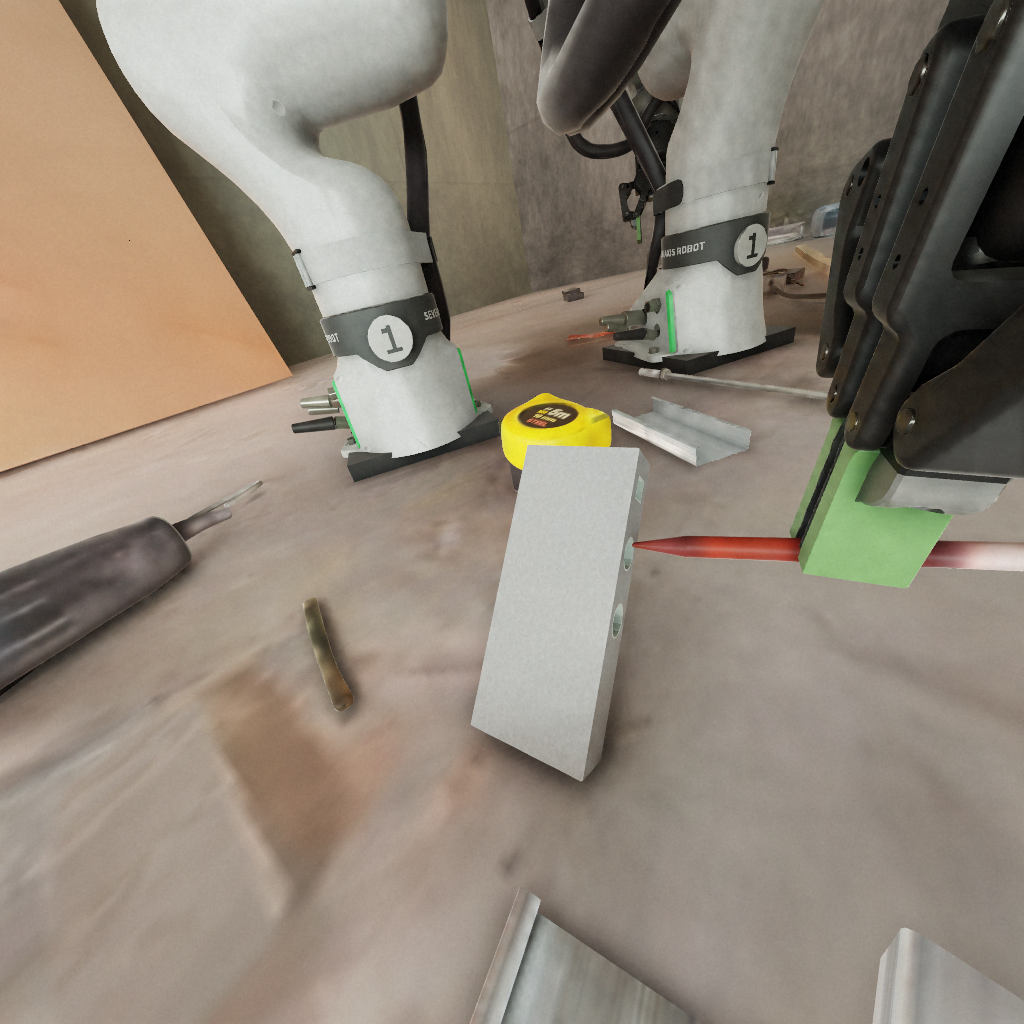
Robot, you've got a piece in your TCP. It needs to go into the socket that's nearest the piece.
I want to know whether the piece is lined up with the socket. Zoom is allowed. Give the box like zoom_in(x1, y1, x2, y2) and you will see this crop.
zoom_in(600, 500, 720, 620)
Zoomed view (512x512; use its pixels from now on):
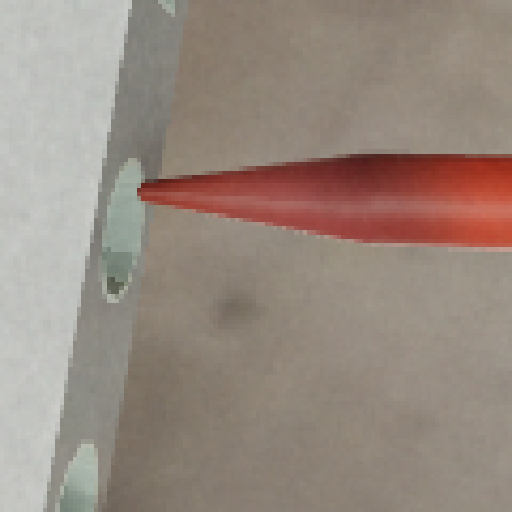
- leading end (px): (135, 191)
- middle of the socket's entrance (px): (123, 230)
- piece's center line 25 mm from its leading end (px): (479, 201)
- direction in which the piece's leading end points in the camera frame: [-0.90, 0.01, 0.44]
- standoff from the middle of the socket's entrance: 1 mm
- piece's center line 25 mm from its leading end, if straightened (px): (475, 245)
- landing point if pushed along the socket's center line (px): (121, 189)
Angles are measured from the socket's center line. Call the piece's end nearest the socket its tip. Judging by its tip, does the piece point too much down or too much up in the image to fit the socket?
down
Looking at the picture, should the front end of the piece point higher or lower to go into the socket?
higher
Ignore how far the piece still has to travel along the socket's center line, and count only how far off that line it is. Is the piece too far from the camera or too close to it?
Too close to the camera, by 3 mm.
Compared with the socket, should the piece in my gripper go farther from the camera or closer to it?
It should go farther from the camera.
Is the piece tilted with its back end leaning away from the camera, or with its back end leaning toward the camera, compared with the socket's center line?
away
